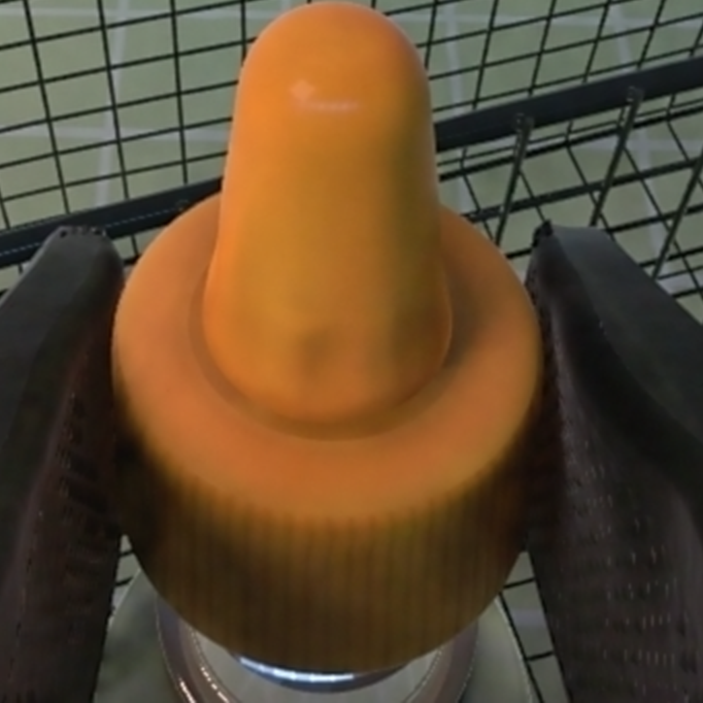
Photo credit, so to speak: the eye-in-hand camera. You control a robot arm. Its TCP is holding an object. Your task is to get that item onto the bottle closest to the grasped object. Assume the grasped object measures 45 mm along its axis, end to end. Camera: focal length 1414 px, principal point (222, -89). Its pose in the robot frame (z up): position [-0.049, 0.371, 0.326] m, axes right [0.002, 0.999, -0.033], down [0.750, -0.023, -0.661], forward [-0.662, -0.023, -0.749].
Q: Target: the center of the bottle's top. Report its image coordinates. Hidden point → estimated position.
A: (317, 585)

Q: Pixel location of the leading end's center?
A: (321, 473)

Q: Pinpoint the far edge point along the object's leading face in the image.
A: (331, 309)

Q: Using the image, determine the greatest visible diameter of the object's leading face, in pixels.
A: 413

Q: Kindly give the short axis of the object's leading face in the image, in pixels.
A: 370

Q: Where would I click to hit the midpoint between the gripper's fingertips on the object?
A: (317, 334)

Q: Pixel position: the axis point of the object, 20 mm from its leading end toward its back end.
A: (326, 303)

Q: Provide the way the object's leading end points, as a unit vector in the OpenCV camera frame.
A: [0.02, 0.82, 0.58]

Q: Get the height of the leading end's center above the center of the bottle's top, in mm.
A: 37.7

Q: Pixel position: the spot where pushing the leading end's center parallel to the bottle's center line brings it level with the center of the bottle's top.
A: (313, 614)

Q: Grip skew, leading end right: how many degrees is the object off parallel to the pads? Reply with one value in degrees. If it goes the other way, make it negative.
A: 0

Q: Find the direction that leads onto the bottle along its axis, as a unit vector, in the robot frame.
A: [0.00, 0.00, -1.00]

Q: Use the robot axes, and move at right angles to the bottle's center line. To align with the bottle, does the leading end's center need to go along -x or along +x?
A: -x

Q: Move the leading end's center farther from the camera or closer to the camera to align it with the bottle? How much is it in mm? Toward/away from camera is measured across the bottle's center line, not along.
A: 2.7 mm farther

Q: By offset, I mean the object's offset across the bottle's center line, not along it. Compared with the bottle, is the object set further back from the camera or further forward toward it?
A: Further forward

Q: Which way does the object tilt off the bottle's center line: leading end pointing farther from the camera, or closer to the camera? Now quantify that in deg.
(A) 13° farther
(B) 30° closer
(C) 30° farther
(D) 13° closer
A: D

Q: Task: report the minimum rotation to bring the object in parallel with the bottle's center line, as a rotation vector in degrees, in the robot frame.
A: [1, 13, 0]
